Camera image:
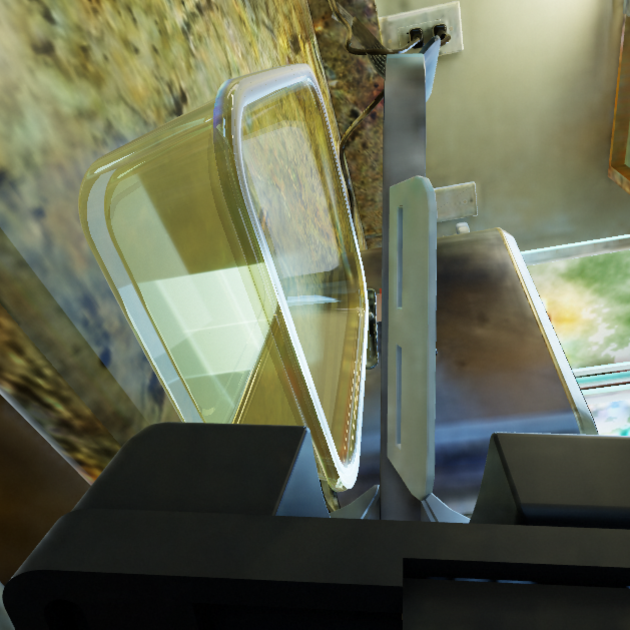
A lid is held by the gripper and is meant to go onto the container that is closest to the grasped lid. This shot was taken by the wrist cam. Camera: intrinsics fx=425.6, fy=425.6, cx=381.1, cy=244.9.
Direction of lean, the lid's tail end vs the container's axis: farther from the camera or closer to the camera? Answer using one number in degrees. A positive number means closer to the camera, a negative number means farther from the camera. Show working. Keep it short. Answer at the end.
If it were straight, the lid would be seen about 85° from end-on
It's seen about 88° from end-on
Its tail end leans 88 - 85 = 3° farther from the camera, so its leading end points closer to the camera
Answer: -3
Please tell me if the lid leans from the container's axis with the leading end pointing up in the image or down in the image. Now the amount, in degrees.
10 degrees up
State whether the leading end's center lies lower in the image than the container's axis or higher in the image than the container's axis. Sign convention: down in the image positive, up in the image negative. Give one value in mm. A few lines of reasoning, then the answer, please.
Leading end at [390, 290], container at [331, 246]
Gap along the axis ≈ 23.8 mm
Pushed straight on, it lands at [342, 298]
Its miss has a component of 52.6 px down in the image
Scale that way ≈ 2.08 px/mm
Offset = 52.6 / 2.08 = 25.3 mm
Answer: 25.3
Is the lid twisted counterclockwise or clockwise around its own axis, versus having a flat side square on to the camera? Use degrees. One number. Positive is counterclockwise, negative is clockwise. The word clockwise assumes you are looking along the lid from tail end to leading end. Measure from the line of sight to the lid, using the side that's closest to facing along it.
6
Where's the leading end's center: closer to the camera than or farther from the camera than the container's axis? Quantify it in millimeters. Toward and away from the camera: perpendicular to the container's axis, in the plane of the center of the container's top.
Can't tell exactly from this view: somewhere between 3.0 mm farther and 13.0 mm farther. I'd look again from closer, or from another side.
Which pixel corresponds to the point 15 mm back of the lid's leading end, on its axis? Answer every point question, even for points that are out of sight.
[421, 290]
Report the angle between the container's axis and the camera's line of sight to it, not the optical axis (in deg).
78
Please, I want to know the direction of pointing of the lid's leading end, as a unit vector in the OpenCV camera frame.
[-1.00, -0.01, 0.05]
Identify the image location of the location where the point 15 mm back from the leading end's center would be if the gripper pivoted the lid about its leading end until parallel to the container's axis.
[420, 285]
